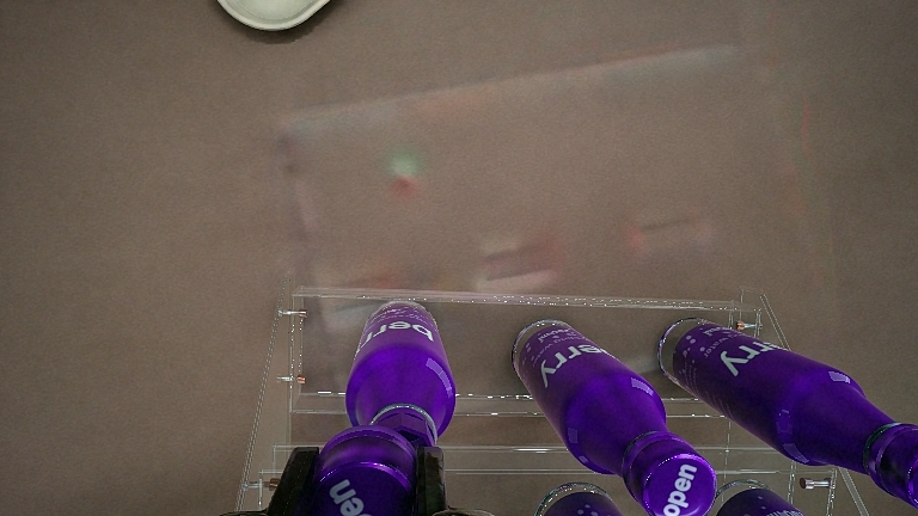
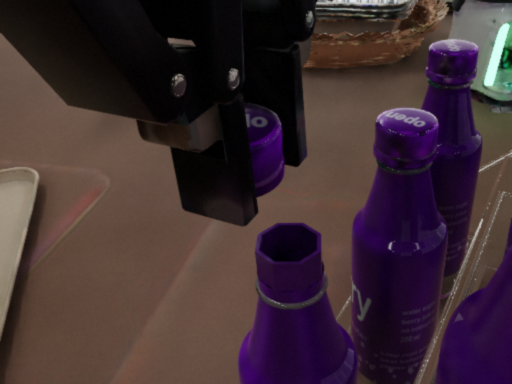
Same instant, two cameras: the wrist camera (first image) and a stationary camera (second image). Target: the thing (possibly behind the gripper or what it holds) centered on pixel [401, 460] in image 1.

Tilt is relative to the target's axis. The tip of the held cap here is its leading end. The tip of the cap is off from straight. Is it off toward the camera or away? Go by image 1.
toward
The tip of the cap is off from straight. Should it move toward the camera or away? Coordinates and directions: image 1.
away
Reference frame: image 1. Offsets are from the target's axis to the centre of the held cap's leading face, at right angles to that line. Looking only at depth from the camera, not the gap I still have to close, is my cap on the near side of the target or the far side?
It's on the near side.
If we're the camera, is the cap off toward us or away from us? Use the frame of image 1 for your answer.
toward us
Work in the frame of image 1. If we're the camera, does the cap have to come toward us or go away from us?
away from us
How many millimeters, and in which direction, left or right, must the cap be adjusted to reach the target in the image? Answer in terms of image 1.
10 mm, right
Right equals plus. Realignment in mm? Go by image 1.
10 mm
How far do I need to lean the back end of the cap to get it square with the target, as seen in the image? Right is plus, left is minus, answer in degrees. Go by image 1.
2°
